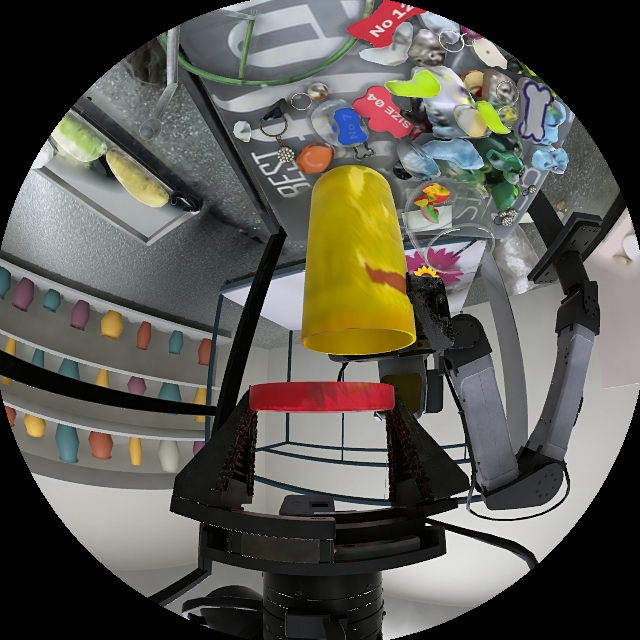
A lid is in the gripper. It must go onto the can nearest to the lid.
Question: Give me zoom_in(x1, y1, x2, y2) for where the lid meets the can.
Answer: zoom_in(160, 170, 530, 540)
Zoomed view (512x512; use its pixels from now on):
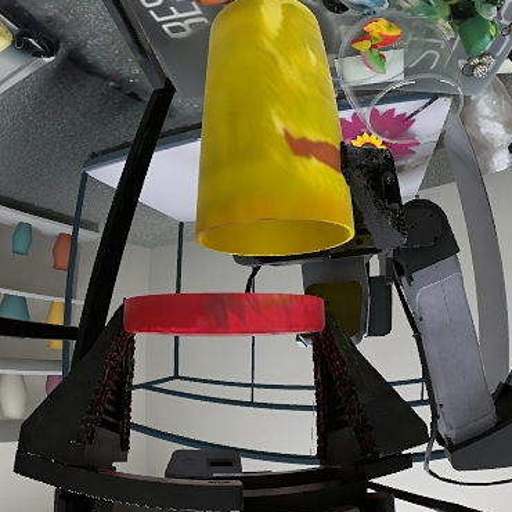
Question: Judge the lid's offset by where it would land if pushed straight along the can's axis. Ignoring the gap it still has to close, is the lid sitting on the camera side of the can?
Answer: Yes
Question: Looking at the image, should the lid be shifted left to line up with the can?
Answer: No
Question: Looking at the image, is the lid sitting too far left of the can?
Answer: Yes
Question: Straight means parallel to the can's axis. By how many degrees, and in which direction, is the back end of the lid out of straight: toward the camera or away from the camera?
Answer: 5°, toward the camera
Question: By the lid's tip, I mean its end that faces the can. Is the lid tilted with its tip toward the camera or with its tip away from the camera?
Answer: It's tilted 5° with its tip away from the camera.
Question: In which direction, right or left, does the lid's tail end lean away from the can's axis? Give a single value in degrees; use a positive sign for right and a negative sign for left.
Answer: +1
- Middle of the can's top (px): (274, 241)
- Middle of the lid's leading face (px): (224, 307)
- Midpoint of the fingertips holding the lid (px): (224, 308)
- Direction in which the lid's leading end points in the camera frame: [0.00, -0.91, 0.41]
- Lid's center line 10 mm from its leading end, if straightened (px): (223, 329)
